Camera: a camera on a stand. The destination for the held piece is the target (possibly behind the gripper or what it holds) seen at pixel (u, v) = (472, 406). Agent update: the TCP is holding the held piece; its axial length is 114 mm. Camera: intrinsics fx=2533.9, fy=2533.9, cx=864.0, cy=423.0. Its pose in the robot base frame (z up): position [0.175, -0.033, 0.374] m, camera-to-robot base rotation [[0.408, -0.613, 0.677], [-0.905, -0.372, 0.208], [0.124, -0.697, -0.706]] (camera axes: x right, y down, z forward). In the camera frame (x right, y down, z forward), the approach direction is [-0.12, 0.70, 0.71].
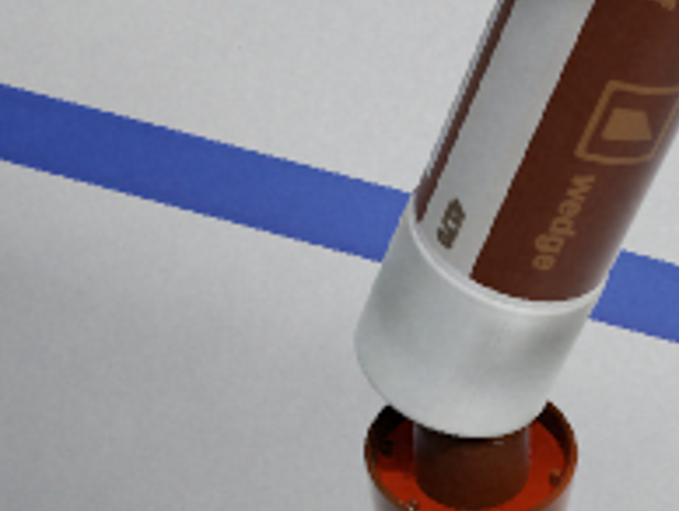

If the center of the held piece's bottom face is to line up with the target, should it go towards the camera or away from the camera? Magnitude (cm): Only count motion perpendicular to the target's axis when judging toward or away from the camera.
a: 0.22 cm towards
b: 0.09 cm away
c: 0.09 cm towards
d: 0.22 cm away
a
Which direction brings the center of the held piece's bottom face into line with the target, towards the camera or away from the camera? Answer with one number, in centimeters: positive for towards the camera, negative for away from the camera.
0.22
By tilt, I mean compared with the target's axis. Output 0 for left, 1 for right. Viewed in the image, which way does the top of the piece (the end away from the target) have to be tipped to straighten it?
0
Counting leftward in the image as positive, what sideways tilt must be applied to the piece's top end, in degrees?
17°
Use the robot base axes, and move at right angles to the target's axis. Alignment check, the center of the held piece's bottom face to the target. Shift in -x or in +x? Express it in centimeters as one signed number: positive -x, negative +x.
0.09
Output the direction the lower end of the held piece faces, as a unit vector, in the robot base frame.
[-0.14, 0.26, -0.95]
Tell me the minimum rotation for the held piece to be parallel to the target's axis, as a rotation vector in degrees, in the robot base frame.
[-15, -8, 0]
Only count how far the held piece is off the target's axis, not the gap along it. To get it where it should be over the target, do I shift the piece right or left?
right
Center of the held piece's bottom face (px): x=451, y=363
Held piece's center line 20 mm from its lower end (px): x=526, y=200
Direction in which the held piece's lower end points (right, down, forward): [-0.41, 0.66, 0.63]
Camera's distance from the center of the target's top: 22.6 cm
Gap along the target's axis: 0.32 cm
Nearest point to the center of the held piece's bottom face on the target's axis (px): x=473, y=380
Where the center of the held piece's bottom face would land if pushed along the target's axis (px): x=451, y=389
